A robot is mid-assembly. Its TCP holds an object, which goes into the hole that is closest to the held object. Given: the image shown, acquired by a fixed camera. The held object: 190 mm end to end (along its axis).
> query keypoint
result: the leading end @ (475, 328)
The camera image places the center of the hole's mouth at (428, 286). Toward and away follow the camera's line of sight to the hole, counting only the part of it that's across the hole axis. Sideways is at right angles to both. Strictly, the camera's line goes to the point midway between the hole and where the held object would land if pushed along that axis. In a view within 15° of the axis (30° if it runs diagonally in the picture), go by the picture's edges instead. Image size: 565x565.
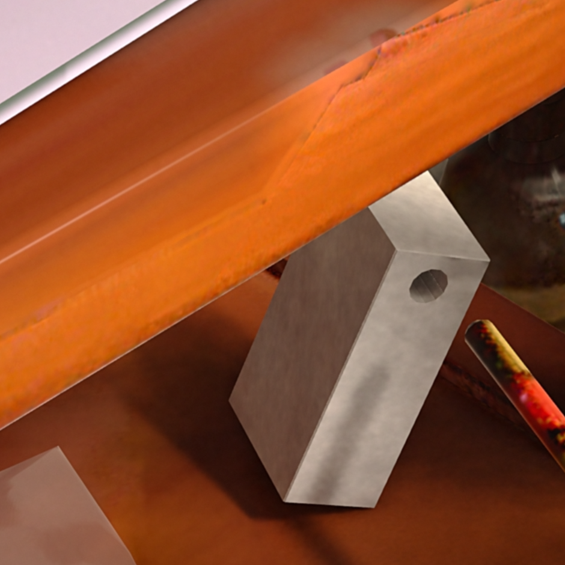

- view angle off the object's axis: 53 deg
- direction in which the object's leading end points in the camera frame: [-0.43, -0.64, 0.64]
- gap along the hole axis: 20 mm
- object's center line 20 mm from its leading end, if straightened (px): (512, 382)
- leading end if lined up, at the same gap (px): (463, 338)
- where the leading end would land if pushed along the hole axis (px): (440, 275)
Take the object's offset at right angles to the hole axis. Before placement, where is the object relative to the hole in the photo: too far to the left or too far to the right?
It's too far to the right.
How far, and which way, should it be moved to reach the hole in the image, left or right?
4 mm left
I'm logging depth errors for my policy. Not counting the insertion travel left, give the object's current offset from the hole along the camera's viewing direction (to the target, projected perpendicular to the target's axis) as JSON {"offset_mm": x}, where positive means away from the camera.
{"offset_mm": -1}
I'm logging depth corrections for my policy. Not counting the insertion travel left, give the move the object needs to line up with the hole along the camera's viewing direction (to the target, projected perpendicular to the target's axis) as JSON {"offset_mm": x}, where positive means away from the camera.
{"offset_mm": 1}
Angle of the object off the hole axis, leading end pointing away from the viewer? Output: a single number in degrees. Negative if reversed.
-8
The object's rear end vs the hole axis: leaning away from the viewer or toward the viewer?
away
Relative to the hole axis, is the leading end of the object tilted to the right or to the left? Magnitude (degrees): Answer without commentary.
left, 3 deg
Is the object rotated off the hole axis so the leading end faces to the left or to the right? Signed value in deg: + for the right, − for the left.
-3
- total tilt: 8 deg
